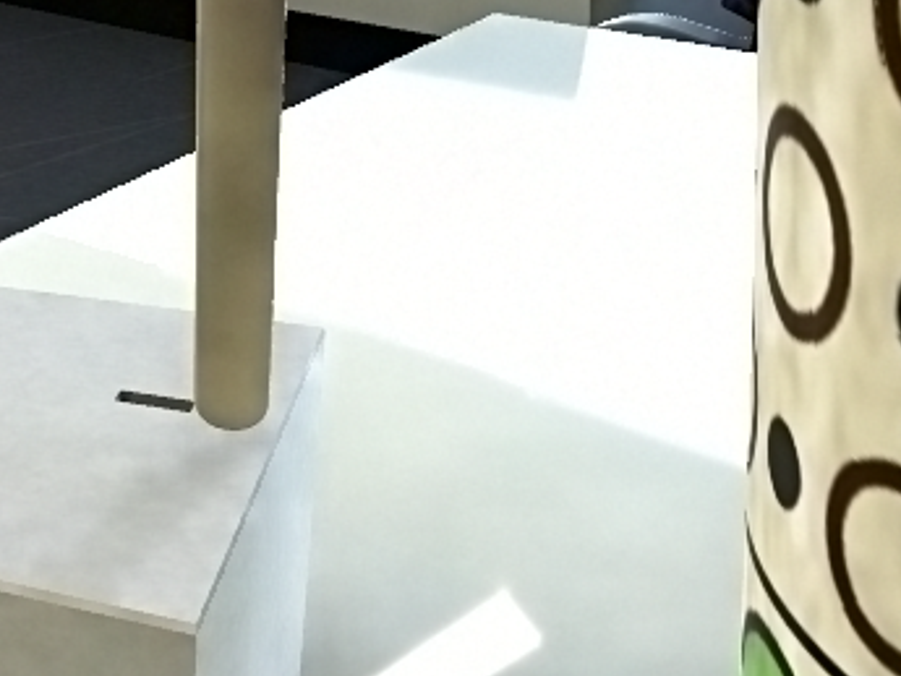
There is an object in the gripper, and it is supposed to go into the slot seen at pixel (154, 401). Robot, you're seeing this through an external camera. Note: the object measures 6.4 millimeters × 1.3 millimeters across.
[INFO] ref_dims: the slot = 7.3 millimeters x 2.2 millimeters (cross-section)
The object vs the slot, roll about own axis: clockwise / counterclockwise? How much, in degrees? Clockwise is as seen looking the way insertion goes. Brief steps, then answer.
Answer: Across its leading end, its midline runs from (199, 425) to (262, 429)
Matched to the slot, that would run from (200, 422) to (262, 432)
So it's rolled about 10° counterclockwise
=> Counterclockwise, 10°
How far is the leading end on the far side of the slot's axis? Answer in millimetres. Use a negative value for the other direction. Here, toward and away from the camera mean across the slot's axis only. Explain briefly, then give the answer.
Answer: Leading end at (230, 427), slot at (154, 401)
Gap along the axis ≈ 1.2 mm
Pushed straight in, it lands at (230, 438)
Its miss has a component of 34.5 px toward the camera
Scale that way ≈ 5.62 px/mm
Offset = 34.5 / 5.62 = 6.1 mm
=> -6.1
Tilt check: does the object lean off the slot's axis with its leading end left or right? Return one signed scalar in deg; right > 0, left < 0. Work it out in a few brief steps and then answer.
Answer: Leading end at (230, 427)
30 mm back along its center line: (238, 122)
If it were straight, that would be at (244, 109)
The difference has a component of 6.4 px left
At about 13.15 px/mm, that's 6.4 / 13.15 = 0.5 mm
Its back end leans asin(0.5 / 30) = 1° that way, so its leading end points right
=> 1
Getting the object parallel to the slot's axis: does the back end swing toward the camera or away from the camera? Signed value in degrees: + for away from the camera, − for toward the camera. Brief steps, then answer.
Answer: If it were straight, the object would be seen about 58° from end-on
It's seen about 54° from end-on
Its back end leans 58 - 54 = 4° toward the camera, so its leading end points away from the camera
=> 4
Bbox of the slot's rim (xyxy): [113, 389, 196, 412]
